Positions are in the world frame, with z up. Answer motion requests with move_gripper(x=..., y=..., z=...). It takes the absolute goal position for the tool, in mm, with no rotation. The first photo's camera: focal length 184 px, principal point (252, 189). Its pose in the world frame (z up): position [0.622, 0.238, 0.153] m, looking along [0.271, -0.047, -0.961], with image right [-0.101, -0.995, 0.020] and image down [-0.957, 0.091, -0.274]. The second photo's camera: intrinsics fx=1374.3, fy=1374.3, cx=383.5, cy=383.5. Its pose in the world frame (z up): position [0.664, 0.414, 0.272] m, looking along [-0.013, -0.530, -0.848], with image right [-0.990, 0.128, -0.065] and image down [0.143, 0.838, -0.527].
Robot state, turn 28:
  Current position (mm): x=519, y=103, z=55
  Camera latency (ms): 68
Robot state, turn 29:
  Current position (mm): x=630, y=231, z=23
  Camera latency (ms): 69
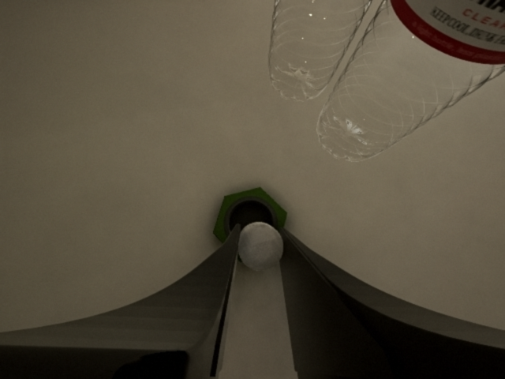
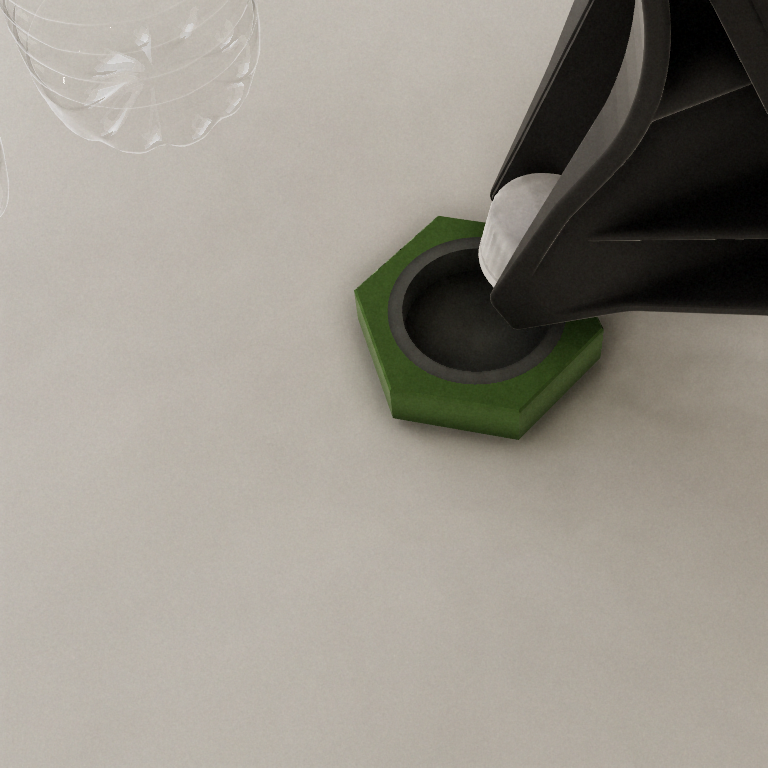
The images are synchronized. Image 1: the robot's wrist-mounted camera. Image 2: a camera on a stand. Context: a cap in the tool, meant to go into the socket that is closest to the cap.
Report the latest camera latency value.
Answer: 69 ms
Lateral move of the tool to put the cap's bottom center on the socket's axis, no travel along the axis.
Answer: move_gripper(x=645, y=235, z=23)
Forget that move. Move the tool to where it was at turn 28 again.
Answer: move_gripper(x=519, y=103, z=55)
